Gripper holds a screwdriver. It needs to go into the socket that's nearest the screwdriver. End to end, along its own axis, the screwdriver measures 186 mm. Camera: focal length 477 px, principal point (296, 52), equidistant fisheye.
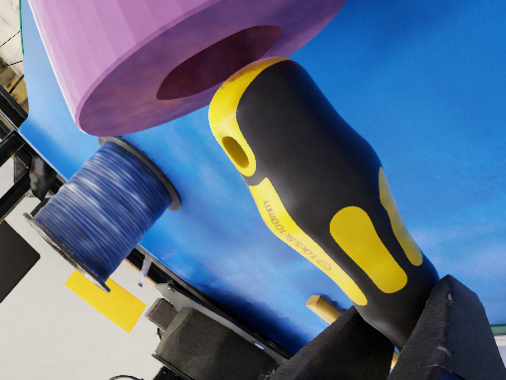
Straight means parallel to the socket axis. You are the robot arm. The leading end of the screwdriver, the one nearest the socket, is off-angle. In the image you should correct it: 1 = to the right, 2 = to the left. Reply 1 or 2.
1
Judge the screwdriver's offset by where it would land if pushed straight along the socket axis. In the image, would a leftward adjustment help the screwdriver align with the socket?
Yes
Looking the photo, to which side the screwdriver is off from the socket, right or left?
Right
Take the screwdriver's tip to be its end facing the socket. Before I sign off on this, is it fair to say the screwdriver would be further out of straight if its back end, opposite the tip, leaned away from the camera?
Yes
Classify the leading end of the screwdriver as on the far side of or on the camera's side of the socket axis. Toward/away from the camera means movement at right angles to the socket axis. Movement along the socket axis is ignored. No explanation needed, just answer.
Far side
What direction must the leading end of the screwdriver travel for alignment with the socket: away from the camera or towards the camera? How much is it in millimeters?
3 mm towards
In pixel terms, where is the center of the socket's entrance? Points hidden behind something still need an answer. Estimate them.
(220, 64)
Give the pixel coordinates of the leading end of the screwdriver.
(238, 71)
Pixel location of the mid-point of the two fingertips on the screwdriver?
(415, 291)
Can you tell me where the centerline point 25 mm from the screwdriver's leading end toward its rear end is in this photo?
(304, 165)
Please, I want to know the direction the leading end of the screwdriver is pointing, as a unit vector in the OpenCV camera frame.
[-0.57, -0.82, 0.07]
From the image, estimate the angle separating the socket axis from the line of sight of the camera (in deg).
75
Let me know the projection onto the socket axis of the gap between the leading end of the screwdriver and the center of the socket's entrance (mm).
3
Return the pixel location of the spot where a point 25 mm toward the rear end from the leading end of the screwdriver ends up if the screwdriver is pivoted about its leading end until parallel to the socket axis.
(296, 171)
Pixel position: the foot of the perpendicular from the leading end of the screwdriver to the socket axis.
(225, 74)
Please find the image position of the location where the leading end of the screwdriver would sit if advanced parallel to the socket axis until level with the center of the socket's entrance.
(233, 61)
